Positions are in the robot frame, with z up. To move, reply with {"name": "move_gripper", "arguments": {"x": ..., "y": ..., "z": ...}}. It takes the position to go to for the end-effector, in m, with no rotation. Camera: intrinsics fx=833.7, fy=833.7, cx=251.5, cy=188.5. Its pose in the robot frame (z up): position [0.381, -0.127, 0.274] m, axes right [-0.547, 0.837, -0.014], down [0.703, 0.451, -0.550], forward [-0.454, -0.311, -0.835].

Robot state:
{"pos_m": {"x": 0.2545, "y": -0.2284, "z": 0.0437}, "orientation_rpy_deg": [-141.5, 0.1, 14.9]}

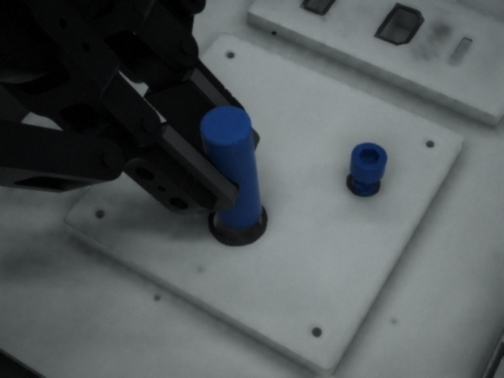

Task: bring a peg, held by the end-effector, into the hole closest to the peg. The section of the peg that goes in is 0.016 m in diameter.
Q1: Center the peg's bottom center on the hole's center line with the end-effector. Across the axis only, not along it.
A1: {"name": "move_gripper", "arguments": {"x": 0.2565, "y": -0.2281, "z": 0.0437}}

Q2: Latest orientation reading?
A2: [-141.5, 0.1, 14.9]
